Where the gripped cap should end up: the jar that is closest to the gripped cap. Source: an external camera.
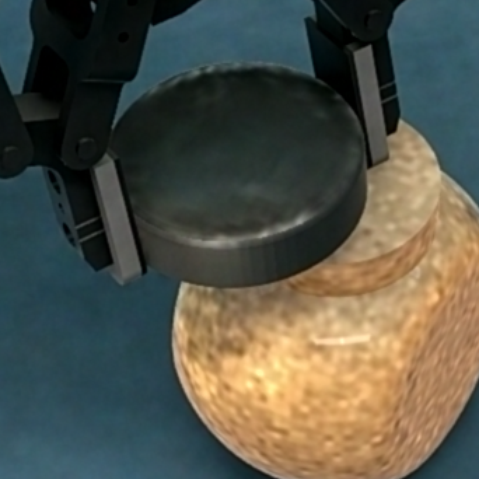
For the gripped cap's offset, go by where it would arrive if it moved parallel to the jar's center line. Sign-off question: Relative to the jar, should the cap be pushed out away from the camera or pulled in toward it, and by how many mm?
Out away from the camera, 6.0 mm

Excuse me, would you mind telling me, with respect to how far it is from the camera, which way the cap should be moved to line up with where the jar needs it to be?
Farther from the camera

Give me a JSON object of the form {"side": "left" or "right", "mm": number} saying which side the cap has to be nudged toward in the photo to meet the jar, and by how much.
{"side": "right", "mm": 24.3}

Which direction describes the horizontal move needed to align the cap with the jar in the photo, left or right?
Right

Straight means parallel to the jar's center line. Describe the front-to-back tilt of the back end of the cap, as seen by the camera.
Leaning away from the camera

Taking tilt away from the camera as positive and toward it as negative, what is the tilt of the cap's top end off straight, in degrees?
+4°
